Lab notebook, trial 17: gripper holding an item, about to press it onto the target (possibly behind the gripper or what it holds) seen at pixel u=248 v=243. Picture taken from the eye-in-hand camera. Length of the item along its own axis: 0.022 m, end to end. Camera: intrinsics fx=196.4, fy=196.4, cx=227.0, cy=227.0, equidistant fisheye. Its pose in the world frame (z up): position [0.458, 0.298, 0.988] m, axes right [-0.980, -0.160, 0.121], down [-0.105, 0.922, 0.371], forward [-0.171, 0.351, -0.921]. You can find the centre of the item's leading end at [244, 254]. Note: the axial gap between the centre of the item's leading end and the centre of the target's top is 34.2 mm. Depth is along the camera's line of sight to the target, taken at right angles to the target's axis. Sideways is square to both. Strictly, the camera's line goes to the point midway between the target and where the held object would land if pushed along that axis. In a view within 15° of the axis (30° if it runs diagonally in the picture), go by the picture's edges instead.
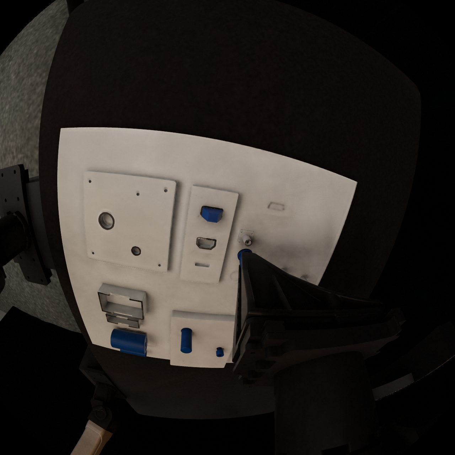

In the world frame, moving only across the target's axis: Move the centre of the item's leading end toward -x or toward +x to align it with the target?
-x

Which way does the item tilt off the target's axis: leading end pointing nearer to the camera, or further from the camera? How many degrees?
Can't tell exactly from this view: somewhere between 39 degrees nearer and 2 degrees nearer. A closer look or another angle would help.

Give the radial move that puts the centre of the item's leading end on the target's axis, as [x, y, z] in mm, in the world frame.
[-12.0, 4.2, 0.0]

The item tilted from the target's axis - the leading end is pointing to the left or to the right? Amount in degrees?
Unclear from this view: somewhere between 9 degrees left and 28 degrees right. A closer look or another angle would help.

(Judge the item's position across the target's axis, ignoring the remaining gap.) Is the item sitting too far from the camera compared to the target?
No

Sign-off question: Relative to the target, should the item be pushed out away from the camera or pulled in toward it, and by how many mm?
Out away from the camera, 10.0 mm

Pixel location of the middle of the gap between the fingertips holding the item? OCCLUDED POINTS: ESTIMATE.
[247, 258]

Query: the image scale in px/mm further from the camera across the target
0.8

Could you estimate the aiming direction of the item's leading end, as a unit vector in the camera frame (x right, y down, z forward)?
[-0.09, -0.54, 0.84]

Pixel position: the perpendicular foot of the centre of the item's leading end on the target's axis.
[256, 259]

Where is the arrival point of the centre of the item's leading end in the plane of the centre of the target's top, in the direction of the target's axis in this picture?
[238, 238]
